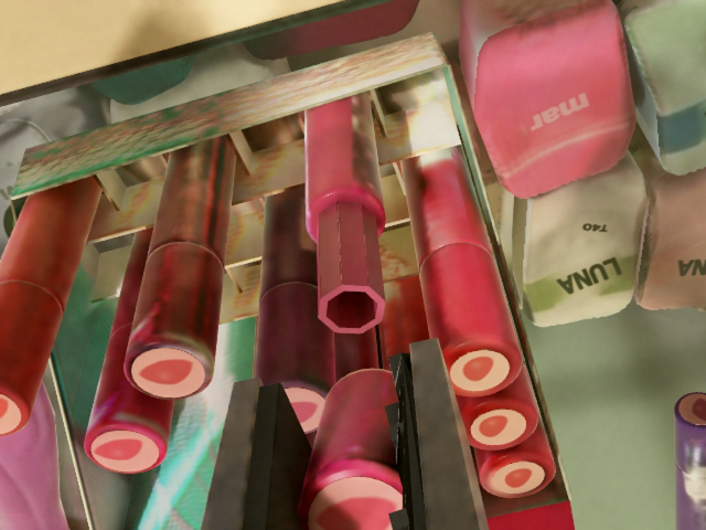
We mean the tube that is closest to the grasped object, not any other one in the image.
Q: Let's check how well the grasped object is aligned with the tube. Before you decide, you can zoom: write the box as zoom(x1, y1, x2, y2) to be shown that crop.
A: zoom(210, 130, 610, 530)
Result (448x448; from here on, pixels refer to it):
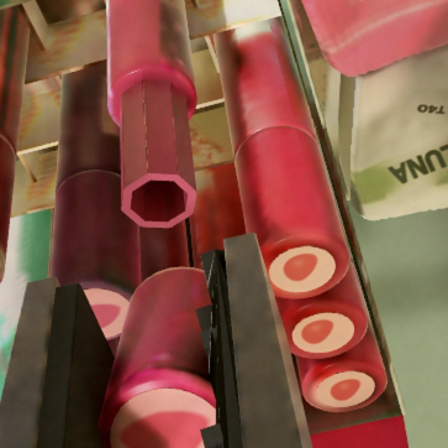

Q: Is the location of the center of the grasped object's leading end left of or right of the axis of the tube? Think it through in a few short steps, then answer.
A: Leading end at (184, 319), tube at (158, 201)
Gap along the axis ≈ 25.0 mm
Pushed straight on, it lands at (174, 202)
Its miss has a component of 15.7 px right
Scale that way ≈ 6.01 px/mm
Offset = 15.7 / 6.01 = 2.6 mm
So: Right

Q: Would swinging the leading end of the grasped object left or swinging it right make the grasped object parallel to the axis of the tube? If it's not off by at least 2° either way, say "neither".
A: Left

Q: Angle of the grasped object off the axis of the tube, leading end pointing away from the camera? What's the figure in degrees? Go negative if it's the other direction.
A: 23
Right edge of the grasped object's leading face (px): (242, 317)
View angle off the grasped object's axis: 27°
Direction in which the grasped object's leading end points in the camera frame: [0.08, -0.29, 0.95]
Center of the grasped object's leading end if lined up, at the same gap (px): (166, 319)
